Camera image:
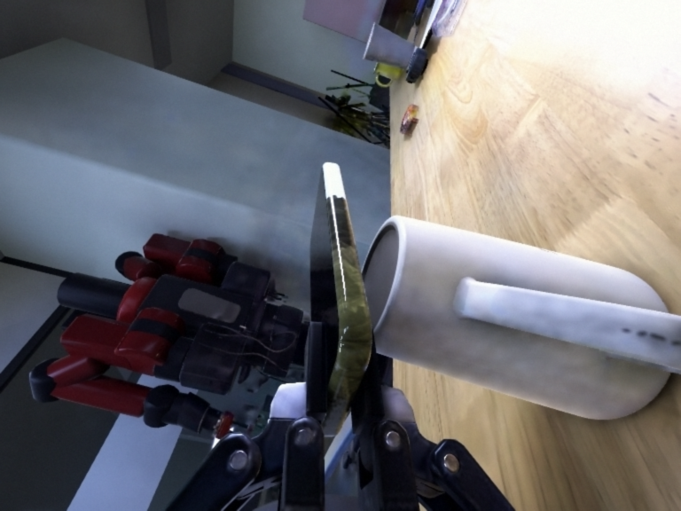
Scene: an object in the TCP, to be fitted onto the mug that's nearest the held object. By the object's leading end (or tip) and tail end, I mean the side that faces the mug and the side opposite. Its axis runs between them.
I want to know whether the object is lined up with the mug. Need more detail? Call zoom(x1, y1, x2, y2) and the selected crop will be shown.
zoom(180, 120, 560, 500)
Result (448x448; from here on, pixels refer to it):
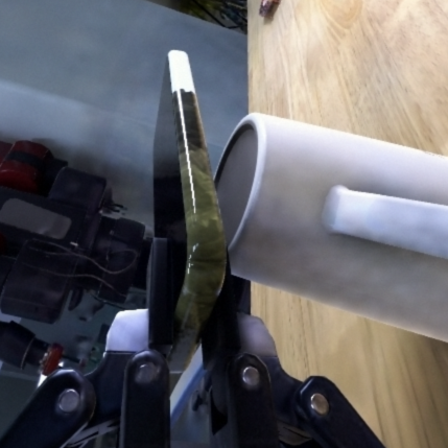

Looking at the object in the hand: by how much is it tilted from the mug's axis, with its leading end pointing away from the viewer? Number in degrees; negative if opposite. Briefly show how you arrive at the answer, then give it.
If it were straight, the object would be seen about 81° from end-on
It's seen about 79° from end-on
Its tail end leans 81 - 79 = 2° toward the viewer, so its leading end points away from the viewer
Answer: 2

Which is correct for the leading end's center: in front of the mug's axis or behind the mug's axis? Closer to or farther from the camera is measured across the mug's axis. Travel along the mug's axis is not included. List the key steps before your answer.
Leading end at [188, 179], mug at [227, 187]
Gap along the axis ≈ 14.9 mm
Pushed straight on, it lands at [217, 187]
Its miss has a component of 9.9 px away from the viewer
Scale that way ≈ 0.55 px/mm
Offset = 9.9 / 0.55 = 18.0 mm
Answer: behind

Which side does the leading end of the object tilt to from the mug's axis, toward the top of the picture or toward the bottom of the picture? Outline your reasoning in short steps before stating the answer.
Leading end at [188, 179]
10 mm back along its center line: [167, 177]
If it were straight, that would be at [168, 173]
The difference has a component of 4.0 px toward the bottom of the picture
At about 2.12 px/mm, that's 4.0 / 2.12 = 1.9 mm
Its tail end leans asin(1.9 / 10) = 11° that way, so its leading end points toward the top of the picture
Answer: up

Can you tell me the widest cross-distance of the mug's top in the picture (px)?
160 px

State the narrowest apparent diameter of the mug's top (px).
43 px

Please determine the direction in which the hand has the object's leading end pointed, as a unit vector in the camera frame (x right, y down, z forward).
[0.98, 0.09, 0.18]

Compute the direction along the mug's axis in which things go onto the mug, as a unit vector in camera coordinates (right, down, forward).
[0.95, 0.27, 0.14]

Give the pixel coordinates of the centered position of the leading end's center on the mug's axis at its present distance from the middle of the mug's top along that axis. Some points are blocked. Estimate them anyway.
[195, 178]

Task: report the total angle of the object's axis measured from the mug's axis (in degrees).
11 degrees
